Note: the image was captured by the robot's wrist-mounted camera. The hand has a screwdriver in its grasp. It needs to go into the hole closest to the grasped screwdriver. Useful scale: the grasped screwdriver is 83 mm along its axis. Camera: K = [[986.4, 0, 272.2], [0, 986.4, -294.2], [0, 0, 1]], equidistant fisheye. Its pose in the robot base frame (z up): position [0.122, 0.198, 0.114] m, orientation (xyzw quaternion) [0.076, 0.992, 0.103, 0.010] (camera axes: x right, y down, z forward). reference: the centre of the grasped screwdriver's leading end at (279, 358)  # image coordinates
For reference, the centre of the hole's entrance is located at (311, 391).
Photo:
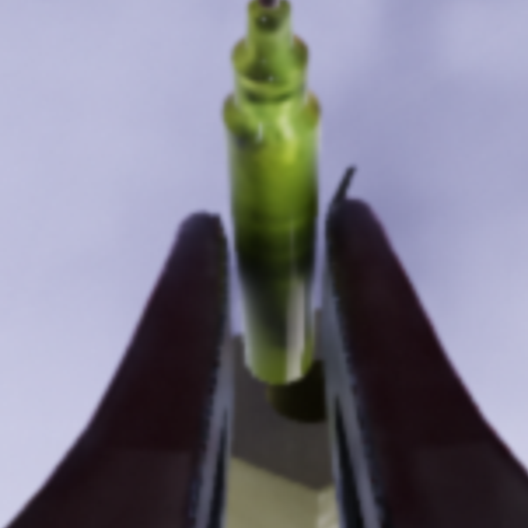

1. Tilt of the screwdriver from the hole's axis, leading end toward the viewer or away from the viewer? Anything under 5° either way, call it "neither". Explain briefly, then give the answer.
If it were straight, the screwdriver would be seen about 40° from end-on
It's seen about 28° from end-on
Its rear end leans 40 - 28 = 12° toward the viewer, so its leading end points away from the viewer
Final answer: away
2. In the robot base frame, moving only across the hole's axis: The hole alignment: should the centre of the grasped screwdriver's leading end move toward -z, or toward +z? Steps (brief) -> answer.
Move to the right ≈ 4.0 mm, along [-0.99, 0.13, 0.00]
Move away from the viewer ≈ 4.5 mm, along [0.00, 0.00, -1.00]
z: 4.0 × 0.0 + 4.5 × -1.0 = -4.5 mm
Final answer: -z
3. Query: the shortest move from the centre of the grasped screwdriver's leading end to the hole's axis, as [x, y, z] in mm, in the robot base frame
[-4.0, 0.5, -4.5]
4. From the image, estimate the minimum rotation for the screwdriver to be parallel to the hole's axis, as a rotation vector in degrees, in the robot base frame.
[12, -2, 0]
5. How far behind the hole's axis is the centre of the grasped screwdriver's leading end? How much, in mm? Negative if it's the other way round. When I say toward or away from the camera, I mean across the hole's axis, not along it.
-4.5
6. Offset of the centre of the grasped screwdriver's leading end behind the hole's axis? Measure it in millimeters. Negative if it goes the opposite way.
-4.5
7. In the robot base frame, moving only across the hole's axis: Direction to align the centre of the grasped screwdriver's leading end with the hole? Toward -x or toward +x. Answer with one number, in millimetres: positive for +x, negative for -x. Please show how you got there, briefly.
Move to the right ≈ 4.0 mm, along [-0.99, 0.13, 0.00]
Move away from the viewer ≈ 4.5 mm, along [0.00, 0.00, -1.00]
x: 4.0 × -0.99 + 4.5 × 0.0 = -4.0 mm
Final answer: -4.0
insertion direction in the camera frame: [0.02, 0.98, 0.21]
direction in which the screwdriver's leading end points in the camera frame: [0.02, 0.92, 0.40]
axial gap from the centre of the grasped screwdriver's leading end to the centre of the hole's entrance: 12.7 mm
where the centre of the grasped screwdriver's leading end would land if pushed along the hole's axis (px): (281, 417)
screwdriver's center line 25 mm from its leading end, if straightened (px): (274, 214)
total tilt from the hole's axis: 12°
